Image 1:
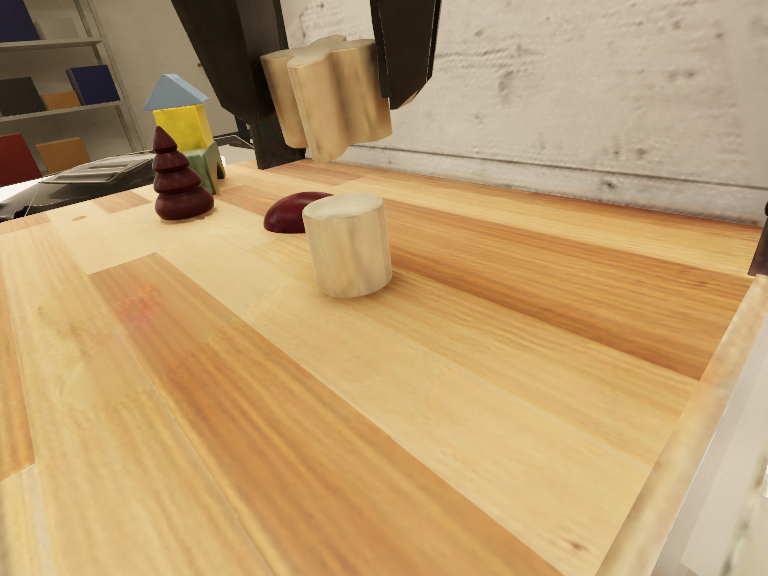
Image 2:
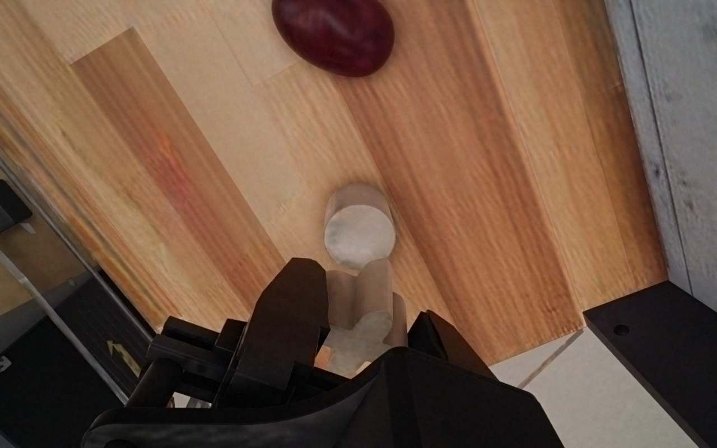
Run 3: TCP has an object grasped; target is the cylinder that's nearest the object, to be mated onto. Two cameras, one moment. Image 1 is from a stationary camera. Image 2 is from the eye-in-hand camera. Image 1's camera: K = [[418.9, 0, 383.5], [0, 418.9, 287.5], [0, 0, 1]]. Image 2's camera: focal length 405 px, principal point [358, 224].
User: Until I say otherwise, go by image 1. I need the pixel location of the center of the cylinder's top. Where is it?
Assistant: [342, 204]
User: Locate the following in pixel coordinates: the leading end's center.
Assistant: [338, 139]
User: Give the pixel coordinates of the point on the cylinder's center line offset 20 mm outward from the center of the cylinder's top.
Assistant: [333, 145]
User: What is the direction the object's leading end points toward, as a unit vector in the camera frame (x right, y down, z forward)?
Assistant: [0.14, 0.75, 0.65]
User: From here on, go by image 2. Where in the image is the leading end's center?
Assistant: [363, 291]
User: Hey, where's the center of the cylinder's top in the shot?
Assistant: [359, 238]
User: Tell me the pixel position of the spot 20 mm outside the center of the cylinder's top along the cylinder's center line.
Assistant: [361, 261]
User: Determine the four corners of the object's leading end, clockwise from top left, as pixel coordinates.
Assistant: [316, 272], [387, 256], [407, 308], [341, 321]
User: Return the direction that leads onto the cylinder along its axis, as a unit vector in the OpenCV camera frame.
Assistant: [-0.03, -0.37, 0.93]
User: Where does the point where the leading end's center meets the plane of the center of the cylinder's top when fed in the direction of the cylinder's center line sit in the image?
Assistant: [360, 261]
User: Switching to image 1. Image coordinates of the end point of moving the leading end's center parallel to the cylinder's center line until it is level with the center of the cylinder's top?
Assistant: [349, 212]
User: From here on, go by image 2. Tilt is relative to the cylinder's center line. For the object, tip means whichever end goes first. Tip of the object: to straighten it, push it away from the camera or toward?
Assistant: Away
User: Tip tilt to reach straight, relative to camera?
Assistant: 10° away from the camera.
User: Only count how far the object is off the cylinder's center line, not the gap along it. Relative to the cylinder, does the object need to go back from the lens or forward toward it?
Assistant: Forward toward the lens, 9.9 mm.
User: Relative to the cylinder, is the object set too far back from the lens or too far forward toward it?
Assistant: Too far back from the lens, 9.9 mm.
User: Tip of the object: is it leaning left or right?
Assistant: Right.
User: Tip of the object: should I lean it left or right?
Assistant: Left.
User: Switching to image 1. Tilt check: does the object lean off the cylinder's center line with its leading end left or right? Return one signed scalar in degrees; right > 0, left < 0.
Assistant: 4
